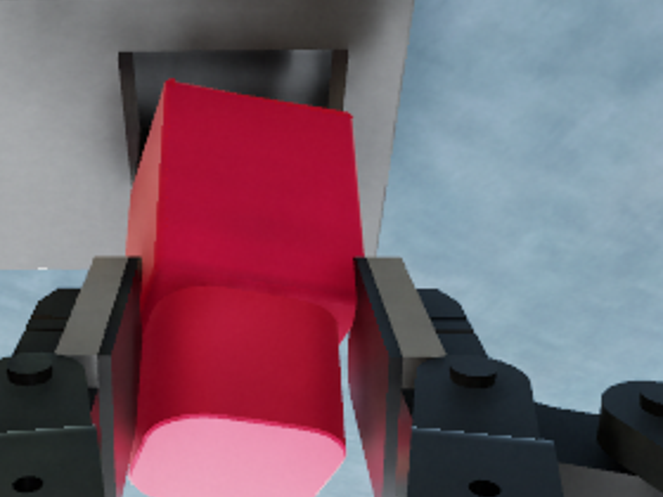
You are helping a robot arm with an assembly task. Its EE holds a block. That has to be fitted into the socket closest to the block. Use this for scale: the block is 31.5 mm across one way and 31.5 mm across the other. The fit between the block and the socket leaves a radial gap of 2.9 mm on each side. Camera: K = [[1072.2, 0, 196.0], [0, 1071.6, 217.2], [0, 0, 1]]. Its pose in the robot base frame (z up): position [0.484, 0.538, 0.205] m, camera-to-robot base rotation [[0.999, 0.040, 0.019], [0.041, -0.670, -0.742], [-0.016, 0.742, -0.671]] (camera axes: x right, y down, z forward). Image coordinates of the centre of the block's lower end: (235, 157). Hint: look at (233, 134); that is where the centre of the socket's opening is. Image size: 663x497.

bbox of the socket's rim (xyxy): [117, 49, 349, 208]
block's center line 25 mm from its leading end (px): (235, 275)
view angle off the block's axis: 48°
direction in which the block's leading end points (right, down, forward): [0.02, -0.78, 0.62]
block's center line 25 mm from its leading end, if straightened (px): (237, 269)
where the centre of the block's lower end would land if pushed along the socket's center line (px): (235, 141)
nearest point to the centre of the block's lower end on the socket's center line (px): (233, 151)
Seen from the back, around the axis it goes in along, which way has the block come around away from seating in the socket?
Clockwise
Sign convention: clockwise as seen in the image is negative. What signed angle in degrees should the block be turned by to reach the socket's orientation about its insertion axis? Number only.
15
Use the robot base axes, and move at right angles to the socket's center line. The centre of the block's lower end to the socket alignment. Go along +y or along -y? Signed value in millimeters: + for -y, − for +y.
-1.5
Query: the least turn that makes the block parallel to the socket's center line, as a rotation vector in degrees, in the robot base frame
[-4, 0, 0]
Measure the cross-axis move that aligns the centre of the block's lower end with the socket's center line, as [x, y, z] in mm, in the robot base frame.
[-0.6, 1.5, 0.0]
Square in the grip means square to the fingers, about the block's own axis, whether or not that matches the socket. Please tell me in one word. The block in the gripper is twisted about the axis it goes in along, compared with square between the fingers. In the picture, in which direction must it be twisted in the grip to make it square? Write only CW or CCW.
CCW
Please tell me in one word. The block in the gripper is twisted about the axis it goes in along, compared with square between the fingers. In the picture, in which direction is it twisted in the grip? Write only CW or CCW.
CW
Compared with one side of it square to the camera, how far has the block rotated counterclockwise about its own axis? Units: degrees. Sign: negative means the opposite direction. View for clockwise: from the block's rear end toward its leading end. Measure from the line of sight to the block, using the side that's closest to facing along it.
-15
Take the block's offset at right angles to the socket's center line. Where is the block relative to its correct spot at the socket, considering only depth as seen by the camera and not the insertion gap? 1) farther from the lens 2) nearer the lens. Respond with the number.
1
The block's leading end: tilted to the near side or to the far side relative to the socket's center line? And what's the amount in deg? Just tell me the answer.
near side, 4°
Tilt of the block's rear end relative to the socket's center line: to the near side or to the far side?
far side
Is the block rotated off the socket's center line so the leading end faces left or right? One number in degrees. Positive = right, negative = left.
1
